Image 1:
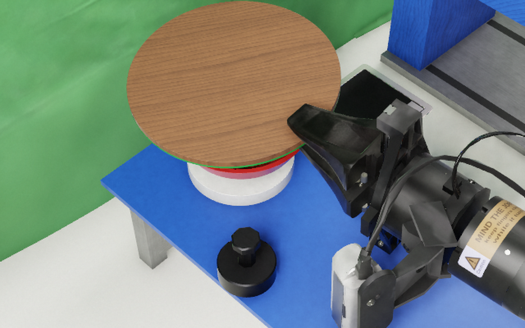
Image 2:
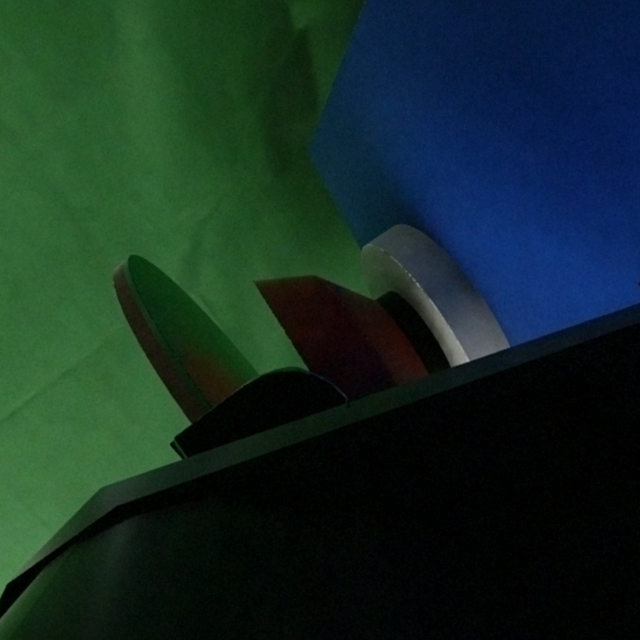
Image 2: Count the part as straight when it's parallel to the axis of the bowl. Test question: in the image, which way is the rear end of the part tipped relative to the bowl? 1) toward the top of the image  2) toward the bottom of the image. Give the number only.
2
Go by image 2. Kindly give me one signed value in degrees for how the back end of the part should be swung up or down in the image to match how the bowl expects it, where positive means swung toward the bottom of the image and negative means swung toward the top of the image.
-5°
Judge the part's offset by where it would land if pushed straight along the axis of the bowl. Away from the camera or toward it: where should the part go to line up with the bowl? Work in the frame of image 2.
Toward it
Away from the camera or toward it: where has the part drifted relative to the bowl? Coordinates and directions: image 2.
Away from it
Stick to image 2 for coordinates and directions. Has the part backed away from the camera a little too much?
Yes
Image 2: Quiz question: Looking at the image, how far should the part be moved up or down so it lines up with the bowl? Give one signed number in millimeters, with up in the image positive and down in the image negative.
-9.9 mm
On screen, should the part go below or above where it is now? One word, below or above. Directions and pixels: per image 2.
below
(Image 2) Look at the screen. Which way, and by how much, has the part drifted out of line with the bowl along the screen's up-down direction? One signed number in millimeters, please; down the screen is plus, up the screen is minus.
-9.9 mm
